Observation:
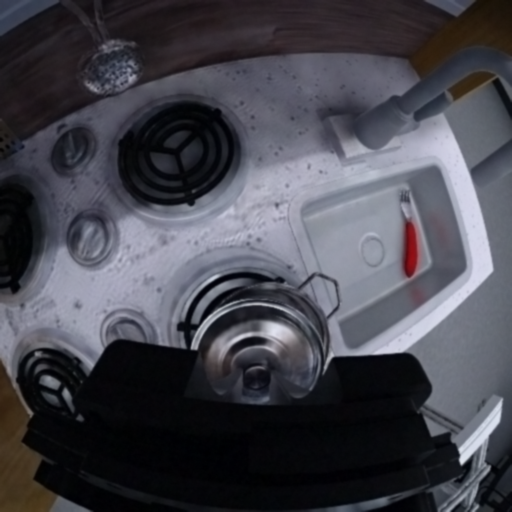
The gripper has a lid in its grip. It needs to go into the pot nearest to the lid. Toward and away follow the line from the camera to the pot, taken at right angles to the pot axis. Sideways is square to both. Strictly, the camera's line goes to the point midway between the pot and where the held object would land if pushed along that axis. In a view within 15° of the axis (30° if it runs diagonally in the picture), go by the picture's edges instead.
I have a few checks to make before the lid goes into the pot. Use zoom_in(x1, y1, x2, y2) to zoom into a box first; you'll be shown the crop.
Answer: zoom_in(120, 200, 410, 490)
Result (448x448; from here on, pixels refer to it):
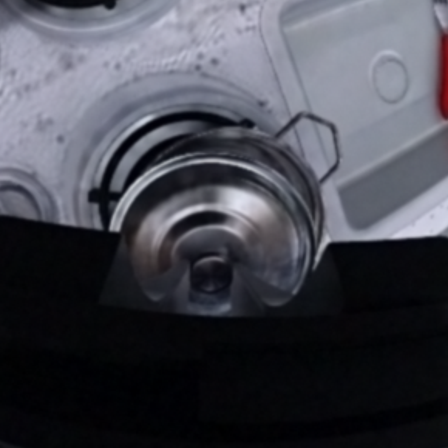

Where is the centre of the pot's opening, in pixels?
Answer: (229, 234)

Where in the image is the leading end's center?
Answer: (211, 254)

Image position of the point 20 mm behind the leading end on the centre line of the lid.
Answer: (211, 273)

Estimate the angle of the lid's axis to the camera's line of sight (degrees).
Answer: 22°

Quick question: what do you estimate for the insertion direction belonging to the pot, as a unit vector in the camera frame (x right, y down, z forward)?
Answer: [-0.18, 0.04, 0.98]

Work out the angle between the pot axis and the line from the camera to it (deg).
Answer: 23°

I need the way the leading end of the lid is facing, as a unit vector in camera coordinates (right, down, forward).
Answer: [0.02, 0.03, 1.00]

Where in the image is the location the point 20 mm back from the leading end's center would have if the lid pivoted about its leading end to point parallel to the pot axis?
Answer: (221, 272)

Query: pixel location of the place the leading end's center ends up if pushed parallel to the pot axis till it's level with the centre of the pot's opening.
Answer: (206, 244)
